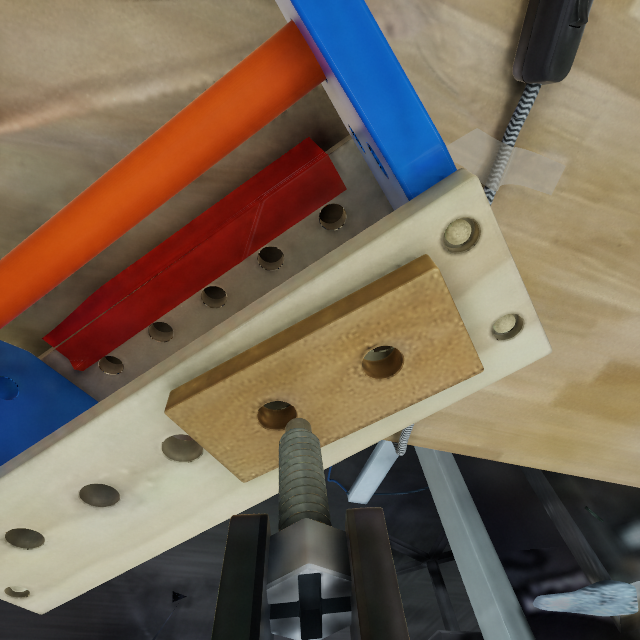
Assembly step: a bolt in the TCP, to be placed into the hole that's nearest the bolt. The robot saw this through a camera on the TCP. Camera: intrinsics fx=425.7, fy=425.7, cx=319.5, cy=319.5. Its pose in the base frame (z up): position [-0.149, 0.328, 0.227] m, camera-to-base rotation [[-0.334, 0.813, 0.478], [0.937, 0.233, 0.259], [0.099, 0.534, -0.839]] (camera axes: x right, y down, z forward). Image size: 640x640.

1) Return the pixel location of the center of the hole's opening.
[277, 416]

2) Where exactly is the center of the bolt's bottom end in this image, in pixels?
[298, 427]

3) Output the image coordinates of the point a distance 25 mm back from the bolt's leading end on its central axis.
[302, 493]

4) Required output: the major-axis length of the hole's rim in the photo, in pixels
40

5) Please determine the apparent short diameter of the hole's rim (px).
28

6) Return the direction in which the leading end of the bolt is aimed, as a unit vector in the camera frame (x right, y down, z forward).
[-0.09, -0.36, 0.93]

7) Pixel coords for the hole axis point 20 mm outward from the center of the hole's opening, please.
[278, 470]

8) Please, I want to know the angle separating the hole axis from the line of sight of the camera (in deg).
45

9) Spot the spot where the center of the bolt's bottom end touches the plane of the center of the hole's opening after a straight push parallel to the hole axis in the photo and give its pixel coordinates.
[296, 401]

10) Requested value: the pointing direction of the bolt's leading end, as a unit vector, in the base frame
[0.18, 0.07, -0.98]

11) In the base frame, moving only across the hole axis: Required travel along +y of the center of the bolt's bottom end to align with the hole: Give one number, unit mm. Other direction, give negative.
-4

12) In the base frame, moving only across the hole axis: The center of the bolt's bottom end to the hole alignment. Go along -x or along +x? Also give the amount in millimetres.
7 mm +x

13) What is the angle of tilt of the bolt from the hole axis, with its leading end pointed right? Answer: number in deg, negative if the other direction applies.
1

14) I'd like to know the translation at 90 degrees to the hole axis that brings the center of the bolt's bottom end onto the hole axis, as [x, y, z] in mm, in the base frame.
[7.4, -3.8, 0.0]

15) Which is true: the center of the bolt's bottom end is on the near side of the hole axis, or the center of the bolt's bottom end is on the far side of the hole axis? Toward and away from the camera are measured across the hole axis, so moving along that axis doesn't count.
near side

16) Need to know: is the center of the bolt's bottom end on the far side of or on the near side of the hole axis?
near side

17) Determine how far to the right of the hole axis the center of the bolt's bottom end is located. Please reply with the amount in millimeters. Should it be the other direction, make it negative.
6

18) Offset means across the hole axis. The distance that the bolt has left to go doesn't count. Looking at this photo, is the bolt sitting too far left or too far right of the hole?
It's sitting too far right.

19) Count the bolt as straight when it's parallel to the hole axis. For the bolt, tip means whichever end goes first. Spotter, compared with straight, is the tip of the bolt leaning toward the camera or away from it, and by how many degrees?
Away from the camera, 11°

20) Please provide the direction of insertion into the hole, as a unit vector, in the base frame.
[0.00, 0.00, -1.00]
